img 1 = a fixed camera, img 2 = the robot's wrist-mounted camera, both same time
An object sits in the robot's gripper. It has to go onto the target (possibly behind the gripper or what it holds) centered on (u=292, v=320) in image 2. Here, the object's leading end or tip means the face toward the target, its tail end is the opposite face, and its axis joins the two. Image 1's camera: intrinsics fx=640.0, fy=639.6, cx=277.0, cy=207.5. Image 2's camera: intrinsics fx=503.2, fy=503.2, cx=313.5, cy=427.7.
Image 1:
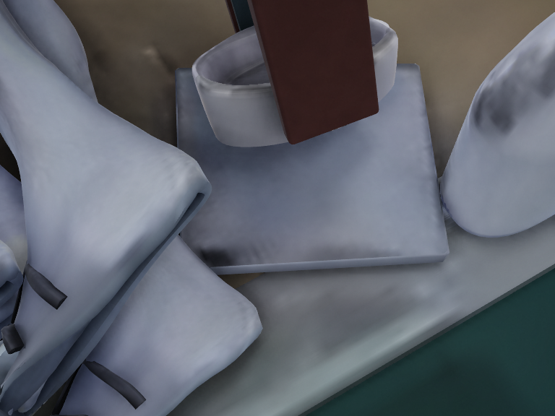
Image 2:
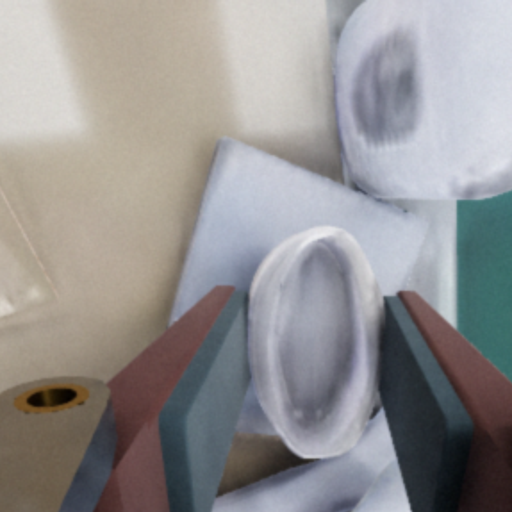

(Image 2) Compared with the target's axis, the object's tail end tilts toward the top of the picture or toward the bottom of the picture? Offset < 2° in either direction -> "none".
none
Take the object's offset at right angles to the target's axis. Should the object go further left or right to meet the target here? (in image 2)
right
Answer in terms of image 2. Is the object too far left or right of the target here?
left
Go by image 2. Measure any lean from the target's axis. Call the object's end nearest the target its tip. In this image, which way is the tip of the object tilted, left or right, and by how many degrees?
Right, 12 degrees
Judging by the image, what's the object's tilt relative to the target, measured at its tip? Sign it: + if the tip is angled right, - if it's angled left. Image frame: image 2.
12°
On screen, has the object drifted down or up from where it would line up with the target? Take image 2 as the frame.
Up
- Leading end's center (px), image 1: x=300, y=97
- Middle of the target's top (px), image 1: x=301, y=154
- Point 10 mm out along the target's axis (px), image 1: x=301, y=134
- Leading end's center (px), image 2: x=306, y=333
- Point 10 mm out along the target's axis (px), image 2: x=305, y=328
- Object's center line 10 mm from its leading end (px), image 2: x=314, y=346
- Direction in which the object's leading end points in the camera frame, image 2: [-0.18, -0.43, 0.88]
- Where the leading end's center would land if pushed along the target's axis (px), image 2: x=278, y=315
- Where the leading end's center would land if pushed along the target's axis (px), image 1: x=301, y=140
